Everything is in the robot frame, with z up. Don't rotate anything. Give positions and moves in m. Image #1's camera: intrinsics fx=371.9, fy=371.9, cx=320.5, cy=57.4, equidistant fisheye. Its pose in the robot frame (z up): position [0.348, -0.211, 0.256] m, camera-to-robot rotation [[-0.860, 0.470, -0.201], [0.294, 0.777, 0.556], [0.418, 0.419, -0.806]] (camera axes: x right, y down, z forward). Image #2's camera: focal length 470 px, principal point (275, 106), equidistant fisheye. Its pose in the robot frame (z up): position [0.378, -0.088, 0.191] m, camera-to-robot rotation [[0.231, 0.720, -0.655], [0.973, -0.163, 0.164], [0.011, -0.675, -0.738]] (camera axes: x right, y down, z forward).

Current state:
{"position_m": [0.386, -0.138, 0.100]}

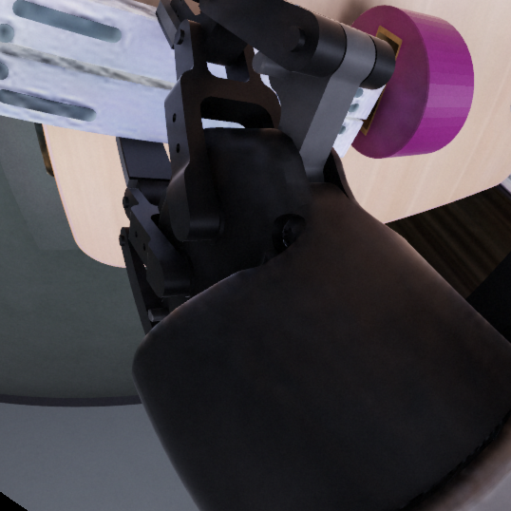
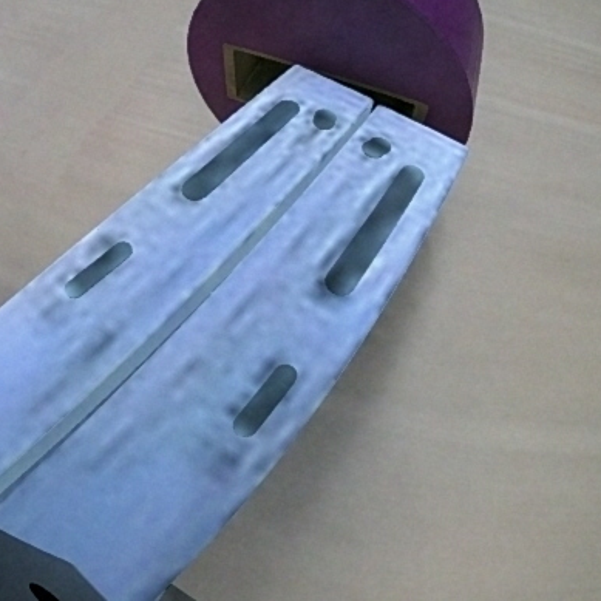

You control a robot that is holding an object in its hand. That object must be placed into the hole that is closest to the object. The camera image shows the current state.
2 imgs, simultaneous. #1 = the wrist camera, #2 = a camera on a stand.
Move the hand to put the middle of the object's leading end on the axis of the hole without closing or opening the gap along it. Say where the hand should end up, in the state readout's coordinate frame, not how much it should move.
[0.373, -0.156, 0.091]
